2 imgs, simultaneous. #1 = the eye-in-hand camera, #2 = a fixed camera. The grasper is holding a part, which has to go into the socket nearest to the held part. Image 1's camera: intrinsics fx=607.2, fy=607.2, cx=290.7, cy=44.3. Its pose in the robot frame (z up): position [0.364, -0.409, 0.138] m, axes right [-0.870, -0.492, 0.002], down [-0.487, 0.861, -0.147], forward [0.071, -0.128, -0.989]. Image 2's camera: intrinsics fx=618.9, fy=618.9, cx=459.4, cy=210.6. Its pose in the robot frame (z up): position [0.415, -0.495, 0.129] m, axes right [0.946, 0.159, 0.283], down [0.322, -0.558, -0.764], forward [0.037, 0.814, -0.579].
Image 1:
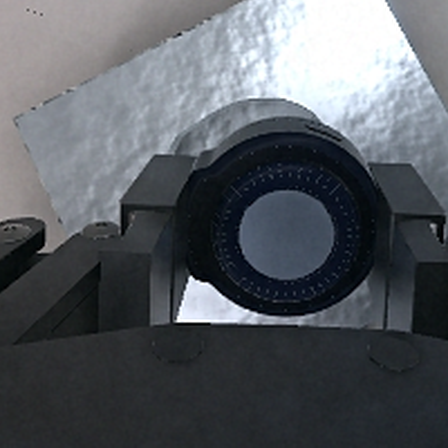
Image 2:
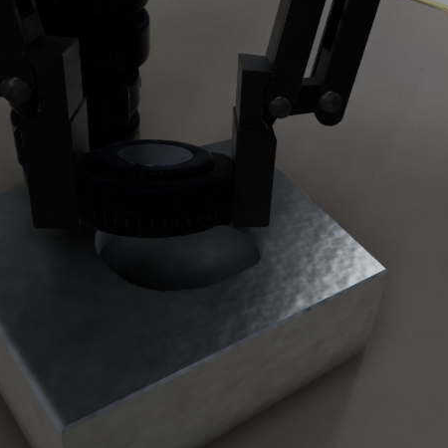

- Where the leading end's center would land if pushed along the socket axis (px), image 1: [281, 197]
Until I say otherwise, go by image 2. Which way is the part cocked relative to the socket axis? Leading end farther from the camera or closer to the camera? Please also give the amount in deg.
17° closer
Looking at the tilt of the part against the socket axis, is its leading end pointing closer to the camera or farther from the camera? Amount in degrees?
17° closer
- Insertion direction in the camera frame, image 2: [-0.28, 0.76, 0.58]
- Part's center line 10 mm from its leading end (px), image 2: [161, 164]
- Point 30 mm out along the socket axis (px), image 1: [242, 209]
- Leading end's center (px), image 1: [280, 201]
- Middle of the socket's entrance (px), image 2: [184, 236]
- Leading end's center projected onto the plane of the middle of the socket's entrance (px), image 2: [161, 232]
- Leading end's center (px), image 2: [161, 209]
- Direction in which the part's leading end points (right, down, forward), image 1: [-0.01, -0.15, 0.99]
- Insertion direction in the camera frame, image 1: [0.00, 0.15, 0.99]
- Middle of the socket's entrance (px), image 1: [255, 188]
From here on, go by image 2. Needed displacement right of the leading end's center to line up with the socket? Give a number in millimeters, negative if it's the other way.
+4
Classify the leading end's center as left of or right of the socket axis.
Left
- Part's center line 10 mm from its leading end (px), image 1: [280, 228]
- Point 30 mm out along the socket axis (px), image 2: [188, 119]
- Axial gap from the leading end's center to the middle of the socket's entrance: 6 mm
